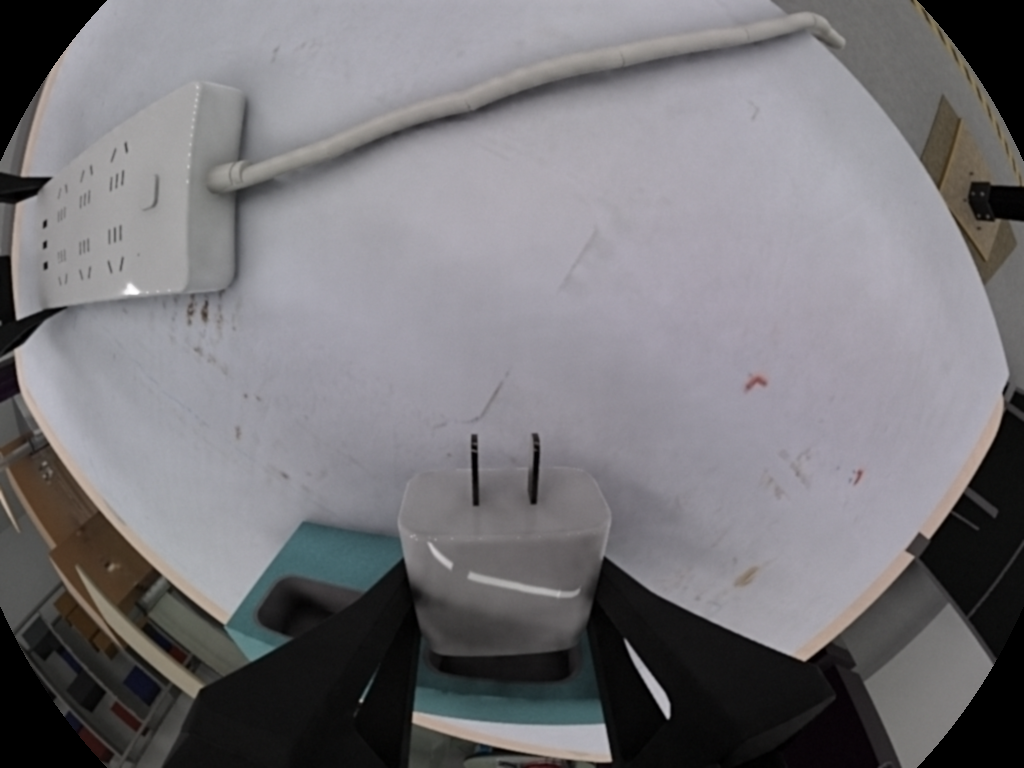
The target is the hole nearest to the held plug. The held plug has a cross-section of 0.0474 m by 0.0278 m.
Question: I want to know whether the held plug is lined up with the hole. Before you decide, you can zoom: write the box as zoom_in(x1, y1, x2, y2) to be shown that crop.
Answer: zoom_in(340, 308, 800, 768)
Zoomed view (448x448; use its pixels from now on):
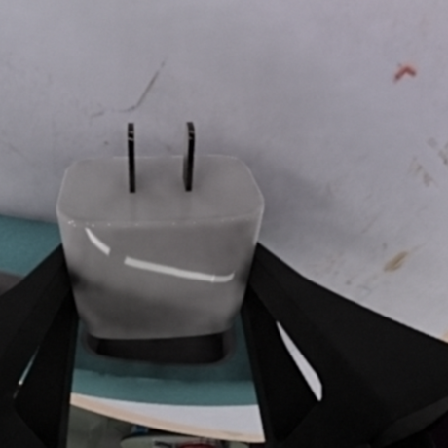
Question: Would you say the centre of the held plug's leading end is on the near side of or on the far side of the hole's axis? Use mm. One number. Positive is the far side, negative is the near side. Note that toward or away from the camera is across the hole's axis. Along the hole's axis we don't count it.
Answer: -2.6
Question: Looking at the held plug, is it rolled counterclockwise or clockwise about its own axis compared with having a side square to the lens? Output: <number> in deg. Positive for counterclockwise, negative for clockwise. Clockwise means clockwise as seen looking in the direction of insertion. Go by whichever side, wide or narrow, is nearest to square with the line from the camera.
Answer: +4
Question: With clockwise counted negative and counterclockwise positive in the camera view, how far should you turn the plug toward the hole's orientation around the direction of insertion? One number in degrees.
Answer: -9°
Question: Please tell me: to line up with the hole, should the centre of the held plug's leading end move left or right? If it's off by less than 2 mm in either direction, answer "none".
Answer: none
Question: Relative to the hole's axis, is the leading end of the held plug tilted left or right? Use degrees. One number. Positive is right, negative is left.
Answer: -1
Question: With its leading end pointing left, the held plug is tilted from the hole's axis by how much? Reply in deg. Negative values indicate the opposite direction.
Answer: +1
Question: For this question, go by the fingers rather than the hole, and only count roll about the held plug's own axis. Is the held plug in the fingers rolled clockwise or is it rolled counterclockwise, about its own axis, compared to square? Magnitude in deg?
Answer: Counterclockwise, 2°
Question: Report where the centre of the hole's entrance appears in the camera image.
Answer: [159, 327]
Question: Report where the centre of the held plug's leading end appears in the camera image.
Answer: [158, 305]
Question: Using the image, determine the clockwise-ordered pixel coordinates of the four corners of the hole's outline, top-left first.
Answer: [98, 289], [228, 297], [231, 364], [81, 353]
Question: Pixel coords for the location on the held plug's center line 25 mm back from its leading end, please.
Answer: [159, 253]
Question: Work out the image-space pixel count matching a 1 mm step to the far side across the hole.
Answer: 2.3
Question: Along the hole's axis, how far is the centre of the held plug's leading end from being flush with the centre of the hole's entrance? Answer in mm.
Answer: 18.1 mm
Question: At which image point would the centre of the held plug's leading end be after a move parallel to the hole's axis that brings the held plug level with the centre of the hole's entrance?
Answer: [159, 333]
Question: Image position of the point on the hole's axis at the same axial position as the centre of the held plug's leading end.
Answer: [158, 298]
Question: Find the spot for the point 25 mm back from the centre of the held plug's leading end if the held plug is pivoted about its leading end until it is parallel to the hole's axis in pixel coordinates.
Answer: [157, 253]
